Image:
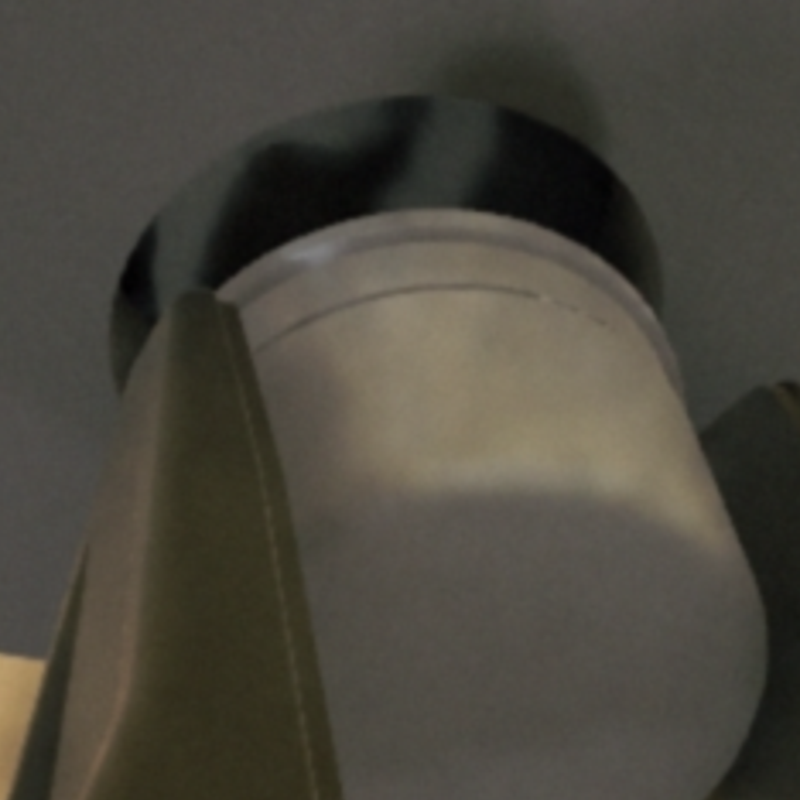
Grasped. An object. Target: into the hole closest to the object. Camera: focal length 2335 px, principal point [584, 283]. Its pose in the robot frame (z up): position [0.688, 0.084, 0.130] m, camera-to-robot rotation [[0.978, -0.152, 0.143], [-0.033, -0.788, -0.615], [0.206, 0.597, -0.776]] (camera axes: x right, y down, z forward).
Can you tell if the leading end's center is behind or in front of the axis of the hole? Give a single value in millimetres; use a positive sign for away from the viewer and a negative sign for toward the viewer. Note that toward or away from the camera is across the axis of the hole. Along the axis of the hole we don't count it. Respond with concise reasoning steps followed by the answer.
Leading end at [413, 439], hole at [392, 331]
Gap along the axis ≈ 6.1 mm
Pushed straight in, it lands at [399, 374]
Its miss has a component of 43.5 px away from the viewer
Scale that way ≈ 12.82 px/mm
Offset = 43.5 / 12.82 = 3.4 mm
Answer: 3.4
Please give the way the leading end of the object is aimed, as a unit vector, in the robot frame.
[0.01, -0.07, -1.00]
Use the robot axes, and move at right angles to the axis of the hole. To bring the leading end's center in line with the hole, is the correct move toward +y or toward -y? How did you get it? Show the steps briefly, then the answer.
Move to the right ≈ 0.2 mm, along [1.00, 0.09, 0.00]
Move away from the viewer ≈ -3.4 mm, along [0.09, -1.00, 0.00]
y: 0.2 × 0.09 + -3.4 × -1.0 = 3.4 mm
Answer: +y
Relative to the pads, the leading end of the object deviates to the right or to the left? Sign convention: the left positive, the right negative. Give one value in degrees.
0
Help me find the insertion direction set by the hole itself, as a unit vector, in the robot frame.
[0.00, 0.00, -1.00]
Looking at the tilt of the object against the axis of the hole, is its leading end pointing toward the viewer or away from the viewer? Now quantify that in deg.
4° away
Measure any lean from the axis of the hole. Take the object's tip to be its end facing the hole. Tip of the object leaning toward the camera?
No
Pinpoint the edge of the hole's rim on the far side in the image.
[437, 527]
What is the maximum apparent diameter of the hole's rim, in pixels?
558
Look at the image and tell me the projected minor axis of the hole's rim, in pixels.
433
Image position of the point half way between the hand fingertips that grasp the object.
[458, 370]
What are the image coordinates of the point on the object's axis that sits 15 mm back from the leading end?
[451, 606]
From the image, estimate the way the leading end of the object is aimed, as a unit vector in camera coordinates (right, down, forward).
[-0.19, -0.54, 0.82]
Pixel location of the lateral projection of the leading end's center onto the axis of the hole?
[407, 395]
